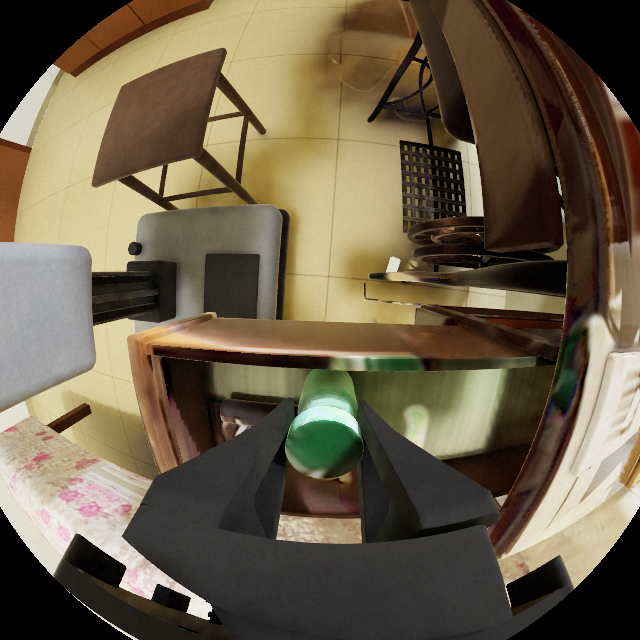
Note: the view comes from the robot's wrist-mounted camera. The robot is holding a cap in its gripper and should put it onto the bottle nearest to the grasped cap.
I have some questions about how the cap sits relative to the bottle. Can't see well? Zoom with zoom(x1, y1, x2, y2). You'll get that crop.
zoom(260, 380, 370, 490)
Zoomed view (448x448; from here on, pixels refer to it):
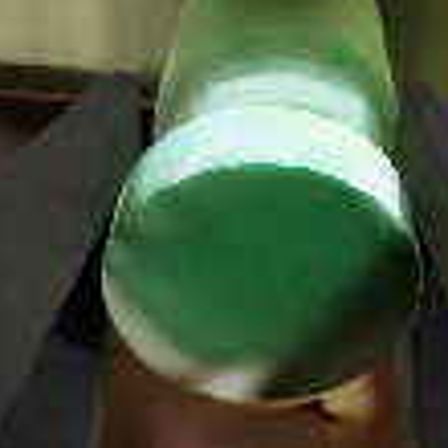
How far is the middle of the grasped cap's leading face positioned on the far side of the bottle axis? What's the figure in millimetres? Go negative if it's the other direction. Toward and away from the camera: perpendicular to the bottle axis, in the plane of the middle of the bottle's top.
-2.1
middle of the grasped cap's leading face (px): [263, 229]
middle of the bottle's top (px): [274, 196]
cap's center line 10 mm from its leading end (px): [261, 289]
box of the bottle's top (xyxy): [160, 98, 388, 283]
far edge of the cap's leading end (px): [259, 337]
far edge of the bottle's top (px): [270, 284]
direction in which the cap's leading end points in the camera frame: [0.03, -0.15, 0.99]
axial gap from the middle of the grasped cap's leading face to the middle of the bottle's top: 9.4 mm
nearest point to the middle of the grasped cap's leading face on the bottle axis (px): [272, 246]
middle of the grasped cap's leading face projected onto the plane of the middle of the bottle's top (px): [266, 180]
